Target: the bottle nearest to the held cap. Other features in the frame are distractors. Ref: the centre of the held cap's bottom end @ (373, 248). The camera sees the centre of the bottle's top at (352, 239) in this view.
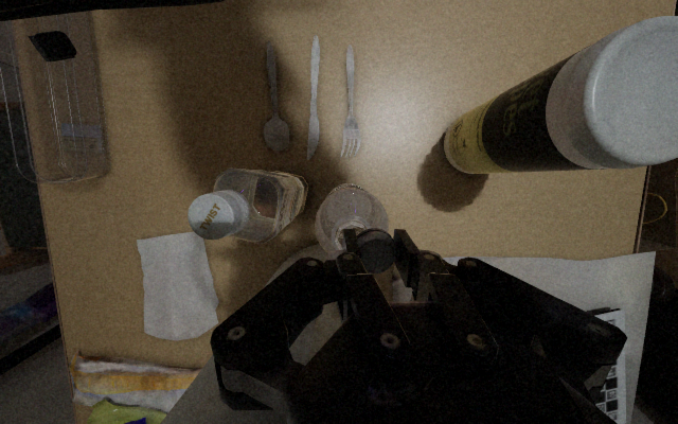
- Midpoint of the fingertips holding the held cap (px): (372, 242)
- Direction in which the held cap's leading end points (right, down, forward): [-0.04, -0.31, 0.95]
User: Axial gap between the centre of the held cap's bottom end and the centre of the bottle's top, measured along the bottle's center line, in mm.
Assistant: Can't tell exactly from nearly end-on: about 0 to 12 mm. A look from the side would settle it.
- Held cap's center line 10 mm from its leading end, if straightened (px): (375, 253)
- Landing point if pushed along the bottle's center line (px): (372, 246)
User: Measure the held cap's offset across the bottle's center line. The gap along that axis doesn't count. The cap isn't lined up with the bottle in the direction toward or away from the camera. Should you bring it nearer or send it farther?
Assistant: Nearer
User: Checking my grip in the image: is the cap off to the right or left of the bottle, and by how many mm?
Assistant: Right, 11.9 mm
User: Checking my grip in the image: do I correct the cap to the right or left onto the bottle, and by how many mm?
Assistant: Left, 11.9 mm
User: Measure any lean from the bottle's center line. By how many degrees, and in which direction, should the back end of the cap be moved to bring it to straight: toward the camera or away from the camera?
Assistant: 11°, toward the camera
